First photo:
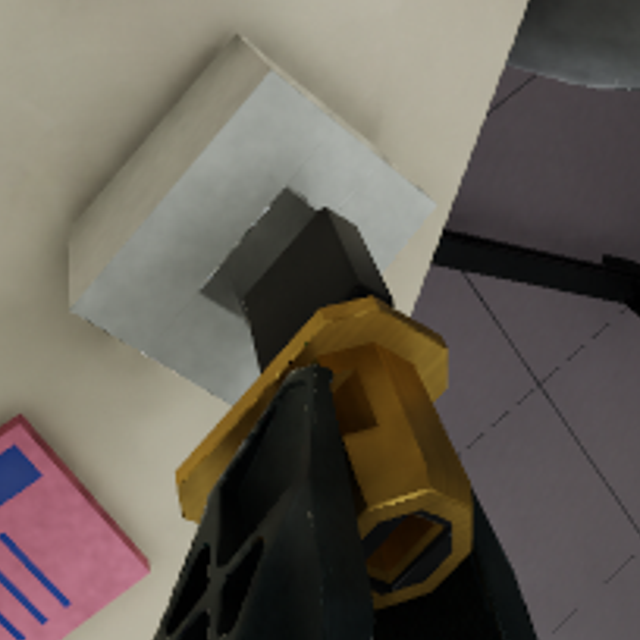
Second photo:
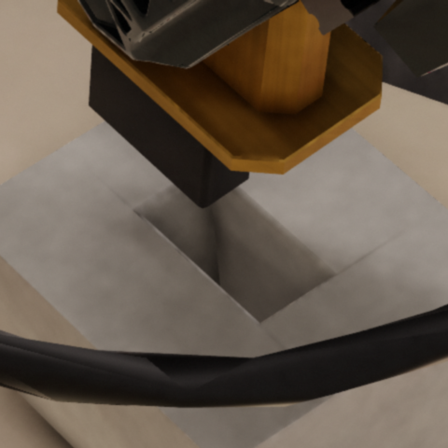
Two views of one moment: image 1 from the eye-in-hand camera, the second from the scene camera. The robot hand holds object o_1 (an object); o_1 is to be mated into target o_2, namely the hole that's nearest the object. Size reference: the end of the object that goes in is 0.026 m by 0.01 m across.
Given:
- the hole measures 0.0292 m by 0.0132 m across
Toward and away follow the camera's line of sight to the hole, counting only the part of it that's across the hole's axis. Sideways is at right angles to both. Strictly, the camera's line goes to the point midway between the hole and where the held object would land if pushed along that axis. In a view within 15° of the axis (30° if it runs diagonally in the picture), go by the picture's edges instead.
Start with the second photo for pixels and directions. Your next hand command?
Tilt the object's back end 7 degrees left and 6 degrees away from the camera, pivoting on its leading end. Twist it 4 degrees clockwise, as seen from its back end. Move the object 8.0 mm right and 3.9 mm toward the camera. Then guide it straight in.
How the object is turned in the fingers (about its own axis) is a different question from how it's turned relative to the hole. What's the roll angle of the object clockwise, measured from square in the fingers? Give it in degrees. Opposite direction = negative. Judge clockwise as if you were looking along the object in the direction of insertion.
-1
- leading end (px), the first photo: (298, 260)
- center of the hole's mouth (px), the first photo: (266, 254)
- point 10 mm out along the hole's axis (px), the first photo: (278, 278)
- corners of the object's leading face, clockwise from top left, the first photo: (322, 202), (358, 224), (276, 317), (239, 297)
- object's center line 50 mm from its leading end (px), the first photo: (383, 500)
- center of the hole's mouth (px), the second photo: (233, 241)
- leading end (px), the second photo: (167, 142)
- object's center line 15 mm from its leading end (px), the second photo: (173, 77)
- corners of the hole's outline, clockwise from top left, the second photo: (134, 208), (208, 163), (333, 274), (259, 322)
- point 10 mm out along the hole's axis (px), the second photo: (228, 196)
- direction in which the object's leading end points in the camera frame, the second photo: [-0.01, 0.58, 0.82]
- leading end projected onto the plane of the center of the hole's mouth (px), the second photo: (177, 227)
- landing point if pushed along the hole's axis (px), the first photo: (273, 217)
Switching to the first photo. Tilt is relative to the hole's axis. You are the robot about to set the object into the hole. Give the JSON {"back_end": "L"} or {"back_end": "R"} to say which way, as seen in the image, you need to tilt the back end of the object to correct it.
{"back_end": "R"}
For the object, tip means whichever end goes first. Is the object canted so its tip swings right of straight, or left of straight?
Right
